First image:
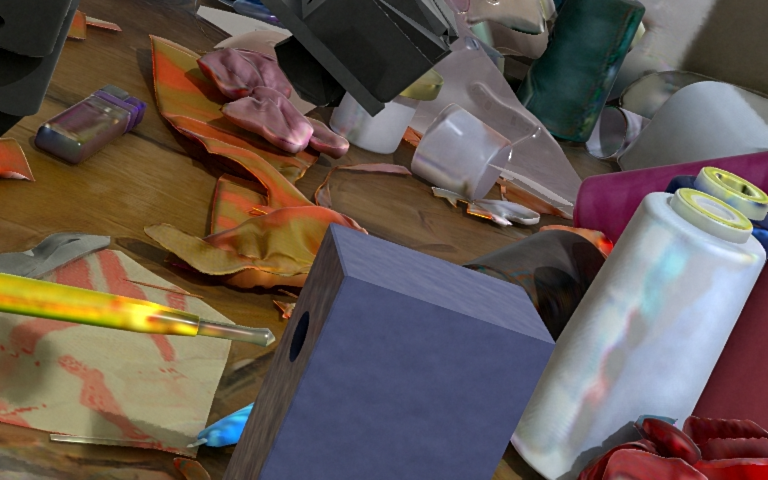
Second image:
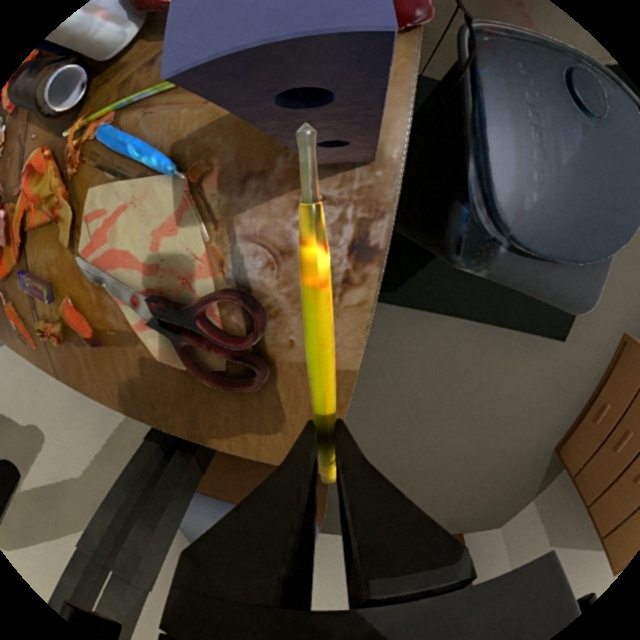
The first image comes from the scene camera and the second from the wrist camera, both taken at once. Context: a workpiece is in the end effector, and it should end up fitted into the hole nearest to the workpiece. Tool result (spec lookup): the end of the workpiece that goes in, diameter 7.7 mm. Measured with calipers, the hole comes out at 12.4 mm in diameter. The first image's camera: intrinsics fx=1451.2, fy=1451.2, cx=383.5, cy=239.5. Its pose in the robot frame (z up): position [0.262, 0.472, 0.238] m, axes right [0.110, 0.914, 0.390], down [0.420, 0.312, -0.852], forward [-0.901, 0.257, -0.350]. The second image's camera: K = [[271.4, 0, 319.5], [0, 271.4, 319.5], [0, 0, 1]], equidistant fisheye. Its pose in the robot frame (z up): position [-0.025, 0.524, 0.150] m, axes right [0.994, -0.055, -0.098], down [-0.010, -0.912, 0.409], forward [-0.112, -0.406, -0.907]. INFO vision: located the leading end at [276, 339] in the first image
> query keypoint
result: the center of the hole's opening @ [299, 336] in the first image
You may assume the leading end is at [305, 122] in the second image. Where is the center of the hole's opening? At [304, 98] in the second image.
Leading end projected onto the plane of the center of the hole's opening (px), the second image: [304, 103]
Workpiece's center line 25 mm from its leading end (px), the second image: [312, 230]
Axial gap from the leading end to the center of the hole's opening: 4.6 mm
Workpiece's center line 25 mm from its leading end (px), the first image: [168, 321]
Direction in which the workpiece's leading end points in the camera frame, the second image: [-0.05, -0.84, -0.55]
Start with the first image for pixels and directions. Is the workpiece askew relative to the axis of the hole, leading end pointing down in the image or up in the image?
Up
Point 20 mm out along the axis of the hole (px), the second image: [309, 189]
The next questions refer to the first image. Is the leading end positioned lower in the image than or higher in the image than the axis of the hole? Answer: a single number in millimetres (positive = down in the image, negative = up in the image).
2.3
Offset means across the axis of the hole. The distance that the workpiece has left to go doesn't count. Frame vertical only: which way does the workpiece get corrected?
Toward the top
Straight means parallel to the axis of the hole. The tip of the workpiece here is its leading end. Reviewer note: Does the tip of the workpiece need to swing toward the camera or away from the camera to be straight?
The tip needs to swing 5° away from the camera.
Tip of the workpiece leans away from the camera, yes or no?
No
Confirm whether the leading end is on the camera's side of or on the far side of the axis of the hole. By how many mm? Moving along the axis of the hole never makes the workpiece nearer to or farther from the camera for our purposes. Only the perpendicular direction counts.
1.6 mm to the far side
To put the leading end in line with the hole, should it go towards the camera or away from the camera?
Towards
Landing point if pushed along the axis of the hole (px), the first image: [294, 345]
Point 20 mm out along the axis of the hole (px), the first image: [217, 310]
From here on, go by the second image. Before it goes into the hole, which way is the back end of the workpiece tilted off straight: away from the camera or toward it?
The back end is tilted 9° away from the camera.
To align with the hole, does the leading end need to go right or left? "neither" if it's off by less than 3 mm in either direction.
neither
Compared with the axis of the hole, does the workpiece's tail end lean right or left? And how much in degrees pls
0°
